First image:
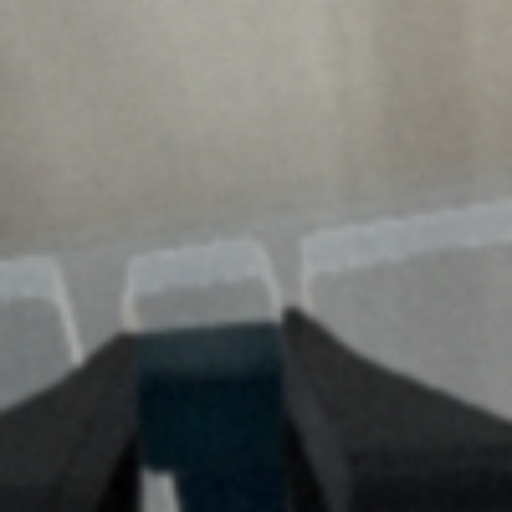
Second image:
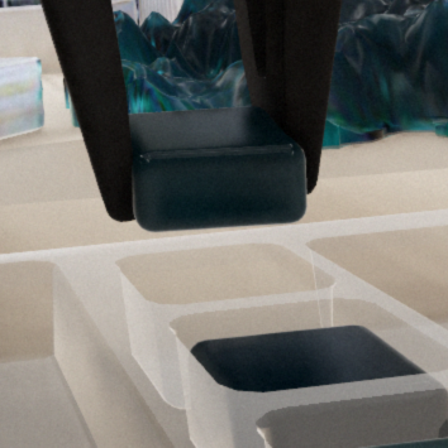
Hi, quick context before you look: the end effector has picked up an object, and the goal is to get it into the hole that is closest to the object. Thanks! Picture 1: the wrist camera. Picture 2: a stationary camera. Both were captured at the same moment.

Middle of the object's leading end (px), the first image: (209, 373)
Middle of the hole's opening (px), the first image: (209, 353)
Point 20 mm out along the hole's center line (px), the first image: (218, 440)
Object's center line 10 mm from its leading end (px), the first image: (214, 425)
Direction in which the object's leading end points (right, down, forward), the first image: [-0.12, -0.59, 0.80]
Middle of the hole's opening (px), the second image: (219, 270)
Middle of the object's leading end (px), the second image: (207, 203)
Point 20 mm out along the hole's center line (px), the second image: (206, 109)
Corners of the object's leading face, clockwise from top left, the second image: (118, 182), (266, 173), (310, 227), (138, 238)
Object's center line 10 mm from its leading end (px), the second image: (204, 126)
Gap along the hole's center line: 8 mm
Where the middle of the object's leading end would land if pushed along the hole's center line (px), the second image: (212, 266)
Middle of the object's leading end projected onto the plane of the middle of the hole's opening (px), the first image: (206, 340)
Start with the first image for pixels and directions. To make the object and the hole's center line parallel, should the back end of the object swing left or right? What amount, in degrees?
Left, 1 degree
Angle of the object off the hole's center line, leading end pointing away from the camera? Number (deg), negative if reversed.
-9
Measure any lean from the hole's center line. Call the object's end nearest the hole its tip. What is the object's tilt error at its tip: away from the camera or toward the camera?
The tip is off by 9° toward the camera.
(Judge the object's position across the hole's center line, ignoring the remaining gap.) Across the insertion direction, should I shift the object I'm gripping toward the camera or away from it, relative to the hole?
I should shift it away from the camera.
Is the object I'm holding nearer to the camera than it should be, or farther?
It's nearer than it should be.
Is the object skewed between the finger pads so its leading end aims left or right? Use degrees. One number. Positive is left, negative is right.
+4
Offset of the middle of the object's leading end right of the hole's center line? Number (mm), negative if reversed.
0
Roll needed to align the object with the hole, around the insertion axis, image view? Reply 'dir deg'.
ccw 6
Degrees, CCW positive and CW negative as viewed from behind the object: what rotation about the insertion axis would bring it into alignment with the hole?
6°
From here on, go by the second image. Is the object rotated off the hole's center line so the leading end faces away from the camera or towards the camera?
Away
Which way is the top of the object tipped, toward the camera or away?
toward
